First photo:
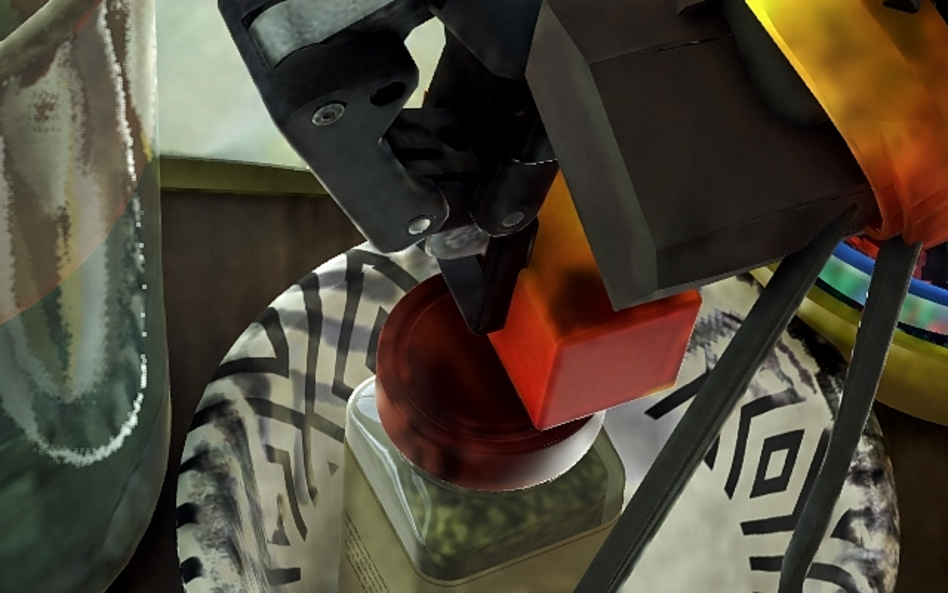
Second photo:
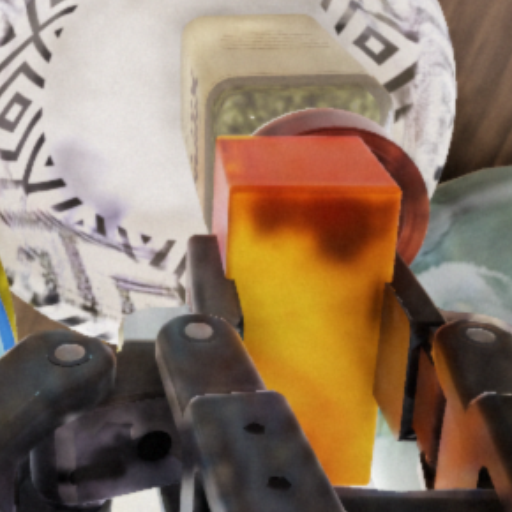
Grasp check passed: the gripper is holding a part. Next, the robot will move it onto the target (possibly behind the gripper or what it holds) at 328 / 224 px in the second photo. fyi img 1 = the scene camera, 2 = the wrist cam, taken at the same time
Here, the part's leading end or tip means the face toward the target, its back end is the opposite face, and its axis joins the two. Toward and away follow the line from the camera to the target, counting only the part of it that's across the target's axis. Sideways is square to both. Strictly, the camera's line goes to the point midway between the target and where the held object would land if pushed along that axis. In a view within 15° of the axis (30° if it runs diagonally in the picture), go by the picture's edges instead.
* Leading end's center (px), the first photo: [539, 283]
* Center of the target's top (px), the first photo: [494, 356]
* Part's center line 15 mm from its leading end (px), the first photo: [550, 237]
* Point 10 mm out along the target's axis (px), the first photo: [498, 325]
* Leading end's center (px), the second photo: [279, 272]
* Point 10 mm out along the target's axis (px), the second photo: [340, 246]
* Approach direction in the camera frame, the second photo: [-0.05, -0.37, 0.93]
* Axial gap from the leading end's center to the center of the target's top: 8.2 mm
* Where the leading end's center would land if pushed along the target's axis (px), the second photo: [272, 253]
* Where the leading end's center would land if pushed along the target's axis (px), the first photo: [535, 309]
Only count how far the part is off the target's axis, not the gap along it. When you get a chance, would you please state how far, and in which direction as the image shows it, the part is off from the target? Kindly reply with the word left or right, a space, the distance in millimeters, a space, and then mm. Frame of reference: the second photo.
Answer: left 13.4 mm
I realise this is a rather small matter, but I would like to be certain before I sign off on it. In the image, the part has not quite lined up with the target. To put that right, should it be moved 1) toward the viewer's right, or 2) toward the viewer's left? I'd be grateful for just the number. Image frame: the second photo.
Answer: 1
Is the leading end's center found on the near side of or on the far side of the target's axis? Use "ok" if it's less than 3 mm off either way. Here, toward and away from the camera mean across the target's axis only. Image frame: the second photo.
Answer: ok
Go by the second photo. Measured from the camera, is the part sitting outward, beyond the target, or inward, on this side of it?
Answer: Outward
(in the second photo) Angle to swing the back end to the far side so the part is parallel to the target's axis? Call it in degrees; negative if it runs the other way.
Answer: 3.9
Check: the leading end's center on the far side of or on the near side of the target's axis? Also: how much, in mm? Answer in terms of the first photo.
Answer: 11.8 mm to the far side
